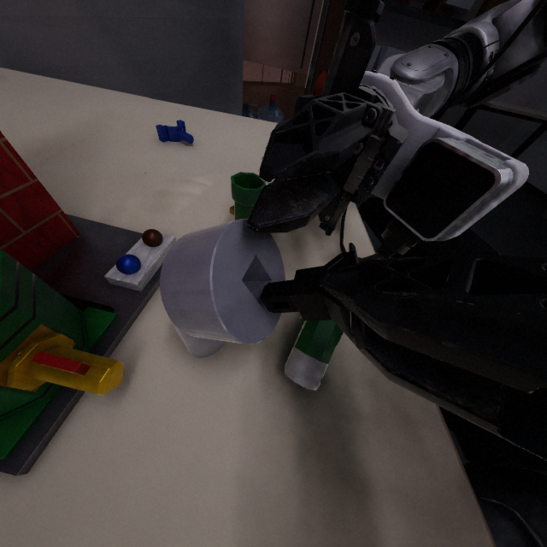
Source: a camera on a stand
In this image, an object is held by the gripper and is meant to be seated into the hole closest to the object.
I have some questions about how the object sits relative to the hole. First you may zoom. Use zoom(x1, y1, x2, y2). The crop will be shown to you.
zoom(220, 240, 350, 370)
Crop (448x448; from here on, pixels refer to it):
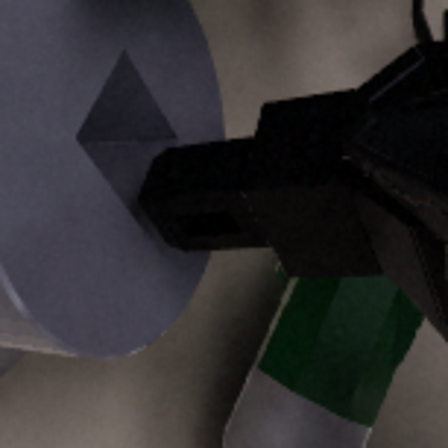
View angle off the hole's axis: 55 degrees
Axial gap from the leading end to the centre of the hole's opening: 1.7 mm
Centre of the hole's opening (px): (132, 138)
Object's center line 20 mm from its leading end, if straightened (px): (286, 201)
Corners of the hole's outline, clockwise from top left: (124, 48), (178, 139), (141, 227), (75, 137)
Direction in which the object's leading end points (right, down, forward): [-0.88, 0.14, 0.45]

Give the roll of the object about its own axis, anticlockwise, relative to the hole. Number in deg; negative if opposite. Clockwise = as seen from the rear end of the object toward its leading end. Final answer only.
-2

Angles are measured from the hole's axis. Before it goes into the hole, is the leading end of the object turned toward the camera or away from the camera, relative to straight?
toward

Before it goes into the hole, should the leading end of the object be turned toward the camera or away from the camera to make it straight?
away

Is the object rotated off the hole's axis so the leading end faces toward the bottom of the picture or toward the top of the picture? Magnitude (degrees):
4 degrees down

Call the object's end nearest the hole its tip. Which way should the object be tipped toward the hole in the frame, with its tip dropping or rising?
rising
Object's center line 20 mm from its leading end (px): (287, 189)

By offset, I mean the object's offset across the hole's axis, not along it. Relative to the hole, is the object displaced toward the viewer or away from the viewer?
Away from the viewer
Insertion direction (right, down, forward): [-0.86, 0.07, 0.50]
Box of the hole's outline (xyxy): [75, 48, 178, 227]
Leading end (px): (158, 201)
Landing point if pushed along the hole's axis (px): (149, 201)
